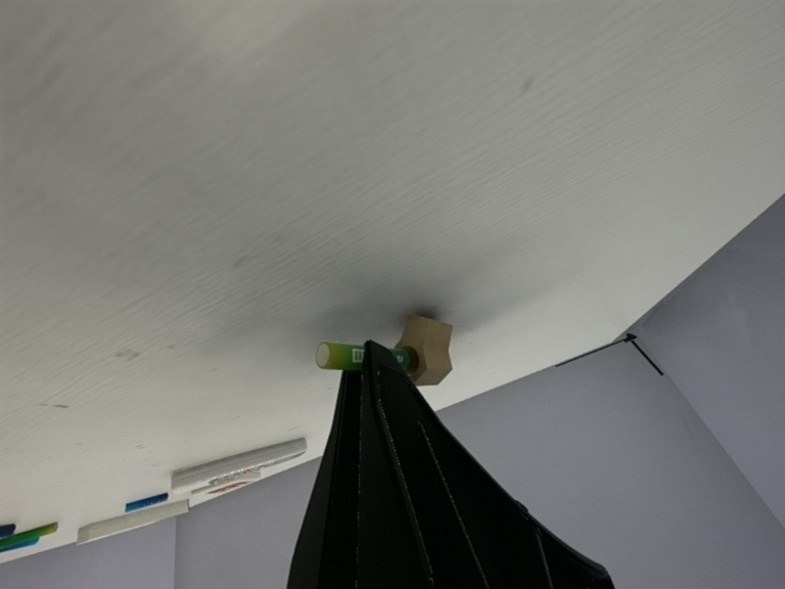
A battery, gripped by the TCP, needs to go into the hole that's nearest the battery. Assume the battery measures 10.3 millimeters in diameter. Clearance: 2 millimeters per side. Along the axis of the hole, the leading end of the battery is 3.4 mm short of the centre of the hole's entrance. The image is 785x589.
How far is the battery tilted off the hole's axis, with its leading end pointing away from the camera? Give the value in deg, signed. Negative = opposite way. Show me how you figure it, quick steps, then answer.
If it were straight, the battery would be seen about 36° from end-on
It's seen about 41° from end-on
Its tail end leans 41 - 36 = 5° away from the camera, so its leading end points toward the camera
Final answer: -5
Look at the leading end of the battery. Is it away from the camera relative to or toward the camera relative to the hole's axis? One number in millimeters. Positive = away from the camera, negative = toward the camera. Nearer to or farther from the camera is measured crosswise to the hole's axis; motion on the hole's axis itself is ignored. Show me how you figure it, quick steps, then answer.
Leading end at [403, 360], hole at [406, 360]
Gap along the axis ≈ 3.4 mm
Pushed straight in, it lands at [407, 360]
Its miss has a component of 0.8 px toward the camera
Scale that way ≈ 1.71 px/mm
Offset = 0.8 / 1.71 = 0.5 mm
Final answer: -0.5
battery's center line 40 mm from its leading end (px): [332, 355]
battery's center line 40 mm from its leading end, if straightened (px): [338, 356]
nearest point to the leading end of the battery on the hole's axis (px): [402, 360]
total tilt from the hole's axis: 5 degrees
